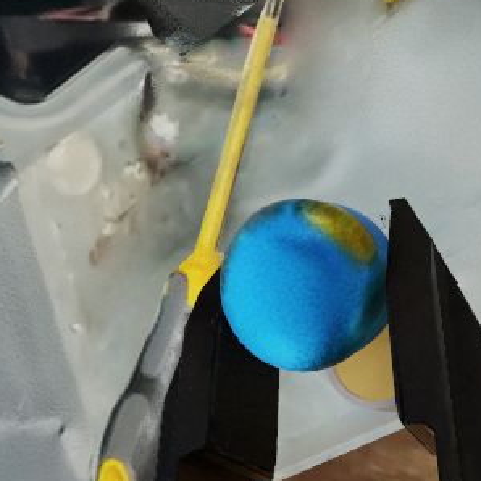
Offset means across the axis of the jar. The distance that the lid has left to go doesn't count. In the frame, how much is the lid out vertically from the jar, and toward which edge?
16.3 mm, toward the top edge
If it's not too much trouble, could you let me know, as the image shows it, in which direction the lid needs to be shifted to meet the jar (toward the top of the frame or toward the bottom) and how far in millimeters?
Toward the bottom of the frame, 16.3 mm
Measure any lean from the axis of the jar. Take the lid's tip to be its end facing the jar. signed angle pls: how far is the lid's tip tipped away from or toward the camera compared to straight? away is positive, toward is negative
+3.5°
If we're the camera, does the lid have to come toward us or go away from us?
toward us
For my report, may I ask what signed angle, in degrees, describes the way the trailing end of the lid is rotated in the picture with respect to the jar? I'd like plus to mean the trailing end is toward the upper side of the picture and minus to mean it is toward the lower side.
-9.3°
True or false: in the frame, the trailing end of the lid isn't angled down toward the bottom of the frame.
False
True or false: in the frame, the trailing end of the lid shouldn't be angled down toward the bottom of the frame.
True
